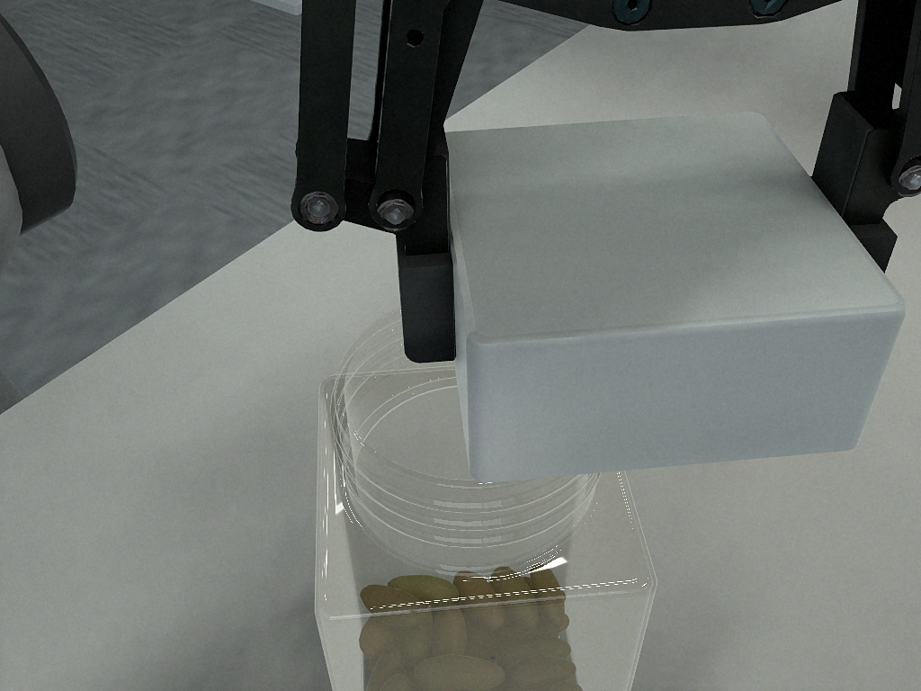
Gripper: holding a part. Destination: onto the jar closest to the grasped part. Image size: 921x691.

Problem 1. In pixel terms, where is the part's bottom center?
x=623, y=340

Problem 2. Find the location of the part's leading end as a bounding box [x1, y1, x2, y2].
[439, 233, 864, 485]

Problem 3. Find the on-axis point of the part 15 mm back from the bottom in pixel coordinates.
x=632, y=266

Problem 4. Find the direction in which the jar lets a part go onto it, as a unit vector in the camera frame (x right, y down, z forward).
[0.01, 0.73, 0.68]

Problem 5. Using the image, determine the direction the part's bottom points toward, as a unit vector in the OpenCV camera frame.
[0.02, 0.76, 0.65]

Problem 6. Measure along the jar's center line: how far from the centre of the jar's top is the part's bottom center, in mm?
4.4 mm

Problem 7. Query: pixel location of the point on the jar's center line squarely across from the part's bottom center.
x=470, y=359

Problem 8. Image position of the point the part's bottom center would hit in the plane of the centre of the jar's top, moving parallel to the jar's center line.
x=621, y=359

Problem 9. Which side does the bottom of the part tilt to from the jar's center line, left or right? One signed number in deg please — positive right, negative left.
0.9

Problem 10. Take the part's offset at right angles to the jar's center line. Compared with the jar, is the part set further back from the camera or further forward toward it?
Further back

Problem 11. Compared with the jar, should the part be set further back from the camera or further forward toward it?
Further forward

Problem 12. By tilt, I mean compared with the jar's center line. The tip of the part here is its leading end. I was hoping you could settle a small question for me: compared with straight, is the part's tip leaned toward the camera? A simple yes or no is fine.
Yes

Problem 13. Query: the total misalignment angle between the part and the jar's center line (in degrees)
2.7
